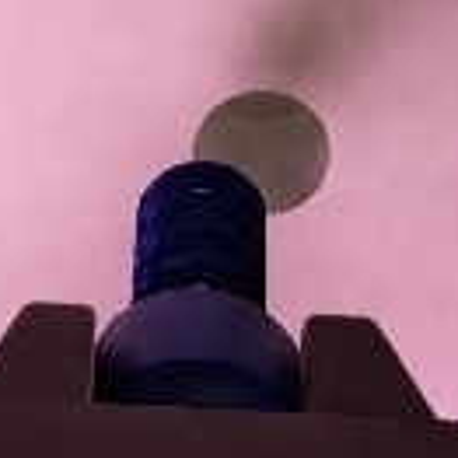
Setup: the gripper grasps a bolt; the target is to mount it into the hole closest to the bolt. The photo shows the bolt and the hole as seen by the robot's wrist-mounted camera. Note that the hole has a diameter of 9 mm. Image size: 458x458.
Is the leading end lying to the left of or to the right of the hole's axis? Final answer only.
Left
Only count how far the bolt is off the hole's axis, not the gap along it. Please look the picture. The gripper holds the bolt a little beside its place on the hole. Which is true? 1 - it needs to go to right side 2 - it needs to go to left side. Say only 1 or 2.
1
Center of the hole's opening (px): [262, 154]
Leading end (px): [201, 213]
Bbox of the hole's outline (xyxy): [194, 92, 329, 214]
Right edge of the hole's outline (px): [330, 155]
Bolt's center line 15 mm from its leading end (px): [195, 332]
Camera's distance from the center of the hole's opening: 21.3 cm
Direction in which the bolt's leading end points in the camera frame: [0.02, -0.38, 0.93]
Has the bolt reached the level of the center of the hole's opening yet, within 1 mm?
No
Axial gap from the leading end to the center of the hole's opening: 8.5 mm
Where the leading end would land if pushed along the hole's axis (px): [203, 152]
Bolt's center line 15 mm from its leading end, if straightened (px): [197, 332]
